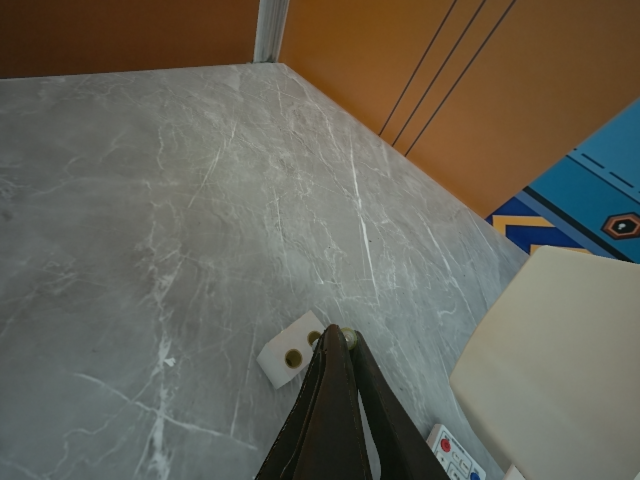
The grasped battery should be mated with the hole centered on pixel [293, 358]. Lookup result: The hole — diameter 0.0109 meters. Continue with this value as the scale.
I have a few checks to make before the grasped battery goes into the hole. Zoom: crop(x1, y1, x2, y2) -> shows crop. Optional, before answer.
crop(280, 300, 380, 400)
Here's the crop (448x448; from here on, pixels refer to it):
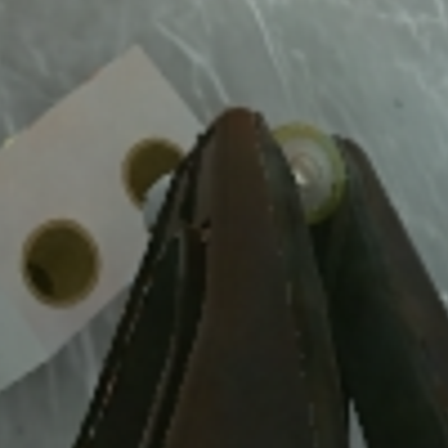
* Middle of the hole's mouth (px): [61, 262]
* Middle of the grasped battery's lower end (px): [177, 214]
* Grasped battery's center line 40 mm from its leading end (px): [291, 176]
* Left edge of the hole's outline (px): [27, 259]
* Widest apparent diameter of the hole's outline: 75 px
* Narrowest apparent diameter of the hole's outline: 67 px
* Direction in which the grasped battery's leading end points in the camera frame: [-0.31, 0.46, 0.83]
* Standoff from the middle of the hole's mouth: 33 mm
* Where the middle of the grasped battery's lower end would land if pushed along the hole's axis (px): [110, 267]
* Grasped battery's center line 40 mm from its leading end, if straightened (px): [293, 123]

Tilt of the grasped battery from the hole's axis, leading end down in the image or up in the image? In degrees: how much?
Up, 8 degrees

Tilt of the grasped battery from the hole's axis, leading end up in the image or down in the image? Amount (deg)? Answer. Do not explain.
Up, 8 degrees

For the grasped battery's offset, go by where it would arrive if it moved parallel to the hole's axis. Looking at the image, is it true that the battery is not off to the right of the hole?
No
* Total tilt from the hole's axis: 8 degrees
